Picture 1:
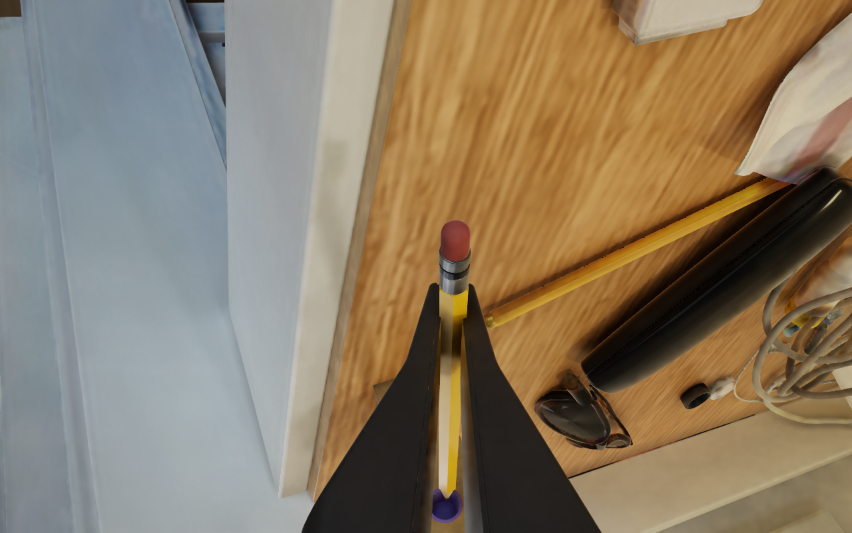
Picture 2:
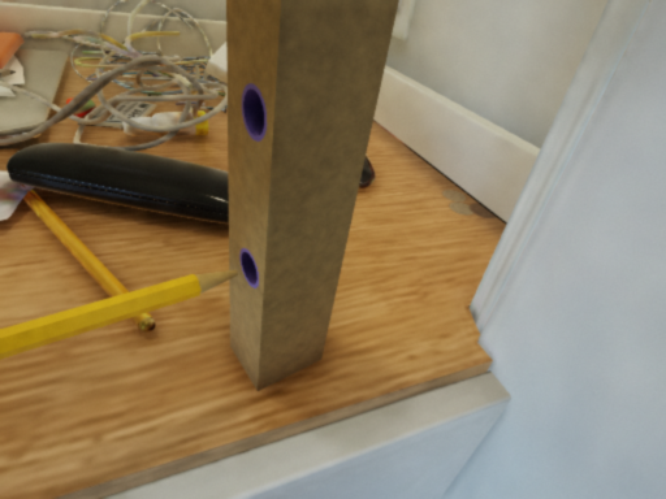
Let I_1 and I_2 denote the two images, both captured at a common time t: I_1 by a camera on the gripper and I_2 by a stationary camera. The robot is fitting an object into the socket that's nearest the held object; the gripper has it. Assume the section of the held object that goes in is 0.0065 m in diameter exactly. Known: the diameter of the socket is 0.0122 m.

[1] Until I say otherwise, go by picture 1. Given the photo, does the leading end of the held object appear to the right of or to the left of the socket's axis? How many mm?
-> 0.8 mm right

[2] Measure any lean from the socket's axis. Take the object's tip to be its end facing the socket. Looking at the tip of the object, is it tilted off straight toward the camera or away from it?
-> Away

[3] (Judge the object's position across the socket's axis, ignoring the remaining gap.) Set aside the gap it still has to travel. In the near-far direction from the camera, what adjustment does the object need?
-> Move it nearer the camera.
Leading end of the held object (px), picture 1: (446, 495)
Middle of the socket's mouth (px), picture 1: (444, 504)
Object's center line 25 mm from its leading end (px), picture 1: (447, 475)
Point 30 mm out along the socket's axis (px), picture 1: (445, 478)
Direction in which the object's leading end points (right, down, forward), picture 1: [0.01, 0.58, 0.81]
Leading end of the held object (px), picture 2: (236, 272)
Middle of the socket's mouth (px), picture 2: (249, 268)
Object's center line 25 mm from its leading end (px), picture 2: (165, 294)
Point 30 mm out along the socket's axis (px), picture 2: (162, 295)
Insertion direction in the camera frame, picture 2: [0.80, -0.26, 0.54]
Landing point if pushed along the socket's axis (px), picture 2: (246, 269)
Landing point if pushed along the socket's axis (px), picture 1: (446, 499)
